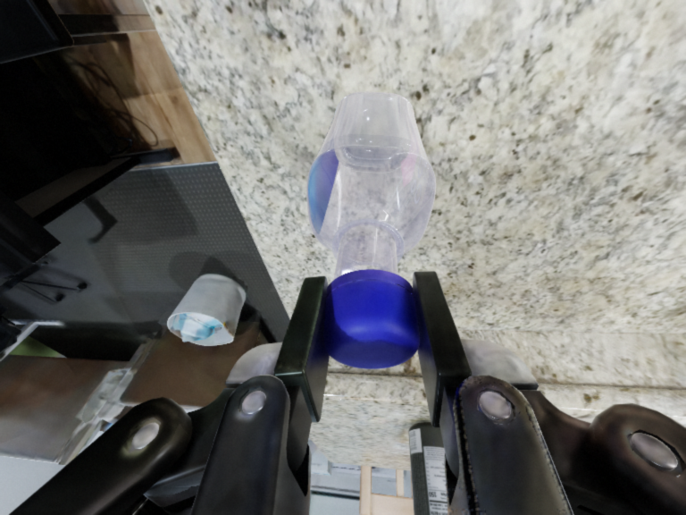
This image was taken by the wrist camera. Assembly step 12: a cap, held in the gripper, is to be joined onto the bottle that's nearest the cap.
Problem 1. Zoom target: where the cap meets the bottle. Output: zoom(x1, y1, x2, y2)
zoom(270, 190, 460, 380)
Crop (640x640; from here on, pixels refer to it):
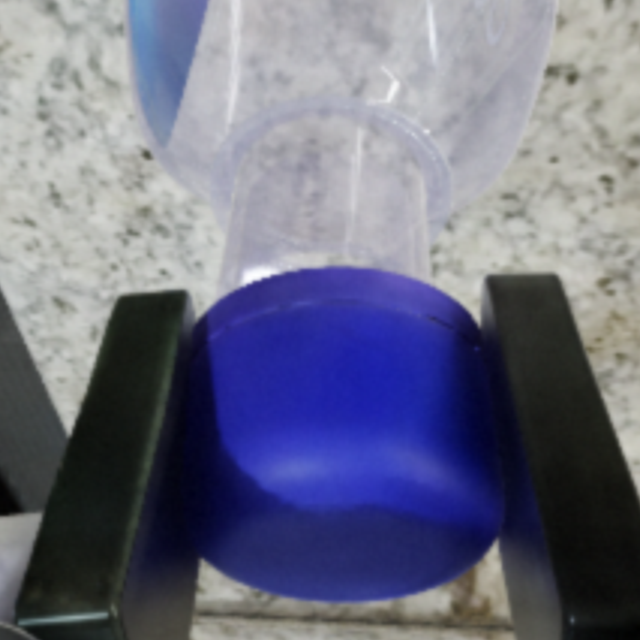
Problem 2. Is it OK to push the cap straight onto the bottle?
No. Tilt the cap's rear end 4° to the left and 4° nearer to the camera, pivoting on its leading end. Move the cap 1 mm to the left and 5 mm further from the camera. Then slide it straight on.
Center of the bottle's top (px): (322, 318)
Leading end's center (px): (333, 359)
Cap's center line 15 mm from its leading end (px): (338, 497)
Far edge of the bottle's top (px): (319, 385)
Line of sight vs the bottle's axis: 49°
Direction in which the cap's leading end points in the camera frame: [0.04, -0.74, 0.67]
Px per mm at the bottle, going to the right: 8.7
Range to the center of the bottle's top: 10.2 cm
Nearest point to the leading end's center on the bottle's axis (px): (318, 387)
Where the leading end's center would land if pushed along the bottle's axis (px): (336, 290)
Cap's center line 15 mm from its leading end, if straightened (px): (328, 490)
